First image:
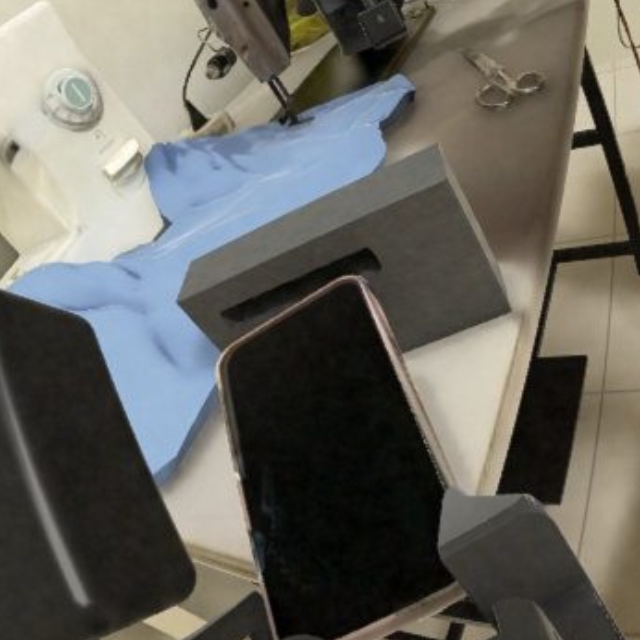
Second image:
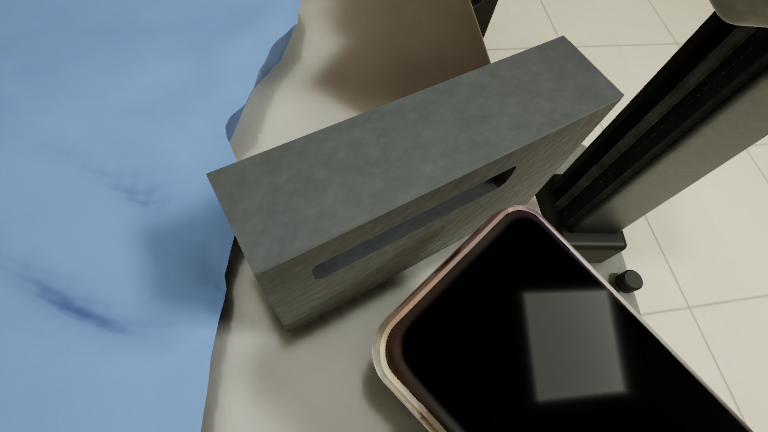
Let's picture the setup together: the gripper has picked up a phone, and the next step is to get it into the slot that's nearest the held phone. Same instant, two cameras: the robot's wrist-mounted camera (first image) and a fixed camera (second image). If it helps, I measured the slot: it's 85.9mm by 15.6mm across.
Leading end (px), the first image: (288, 316)
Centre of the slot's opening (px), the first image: (297, 292)
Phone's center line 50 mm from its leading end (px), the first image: (311, 396)
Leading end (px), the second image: (441, 262)
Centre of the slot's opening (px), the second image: (420, 220)
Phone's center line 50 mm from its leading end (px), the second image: (549, 376)
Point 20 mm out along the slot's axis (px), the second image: (452, 267)
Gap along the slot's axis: 17.1 mm
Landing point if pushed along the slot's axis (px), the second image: (415, 222)
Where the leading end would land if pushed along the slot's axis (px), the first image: (291, 293)
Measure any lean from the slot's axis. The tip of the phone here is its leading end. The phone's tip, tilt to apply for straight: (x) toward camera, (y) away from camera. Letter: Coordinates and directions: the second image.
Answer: y
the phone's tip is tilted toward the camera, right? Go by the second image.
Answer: yes
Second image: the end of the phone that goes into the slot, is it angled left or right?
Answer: left
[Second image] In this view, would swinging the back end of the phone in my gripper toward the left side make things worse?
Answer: No
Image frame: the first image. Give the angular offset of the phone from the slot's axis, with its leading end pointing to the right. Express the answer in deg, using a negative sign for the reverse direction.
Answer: -15
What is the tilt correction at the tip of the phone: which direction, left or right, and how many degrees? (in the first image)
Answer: Right, 15°
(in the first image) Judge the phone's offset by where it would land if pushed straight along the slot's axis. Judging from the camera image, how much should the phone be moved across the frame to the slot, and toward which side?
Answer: 2.8 mm toward the right
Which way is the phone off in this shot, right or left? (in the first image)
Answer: It's off to the left.
